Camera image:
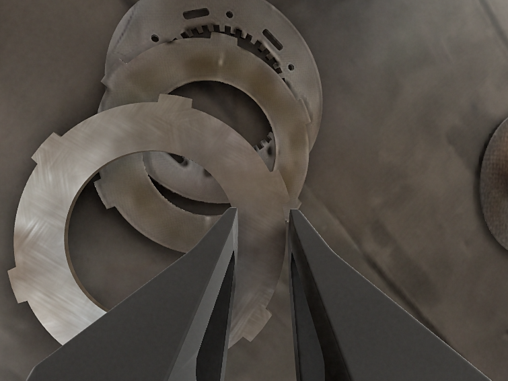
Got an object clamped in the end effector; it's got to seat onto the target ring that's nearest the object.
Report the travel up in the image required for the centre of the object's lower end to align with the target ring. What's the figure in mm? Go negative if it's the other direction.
+33
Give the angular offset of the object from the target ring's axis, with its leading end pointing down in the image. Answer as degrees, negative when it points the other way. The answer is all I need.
+6.0
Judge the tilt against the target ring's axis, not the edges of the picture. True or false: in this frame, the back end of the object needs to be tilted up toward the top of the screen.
False
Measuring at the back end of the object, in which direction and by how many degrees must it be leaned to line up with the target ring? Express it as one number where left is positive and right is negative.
-19.0°
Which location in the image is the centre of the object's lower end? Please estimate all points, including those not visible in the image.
(152, 234)
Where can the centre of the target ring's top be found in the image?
(212, 148)
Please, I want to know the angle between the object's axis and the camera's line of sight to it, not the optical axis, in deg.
17.5
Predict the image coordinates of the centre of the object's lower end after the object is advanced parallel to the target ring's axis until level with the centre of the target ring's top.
(150, 225)
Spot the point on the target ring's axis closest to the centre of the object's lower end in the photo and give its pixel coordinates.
(223, 145)
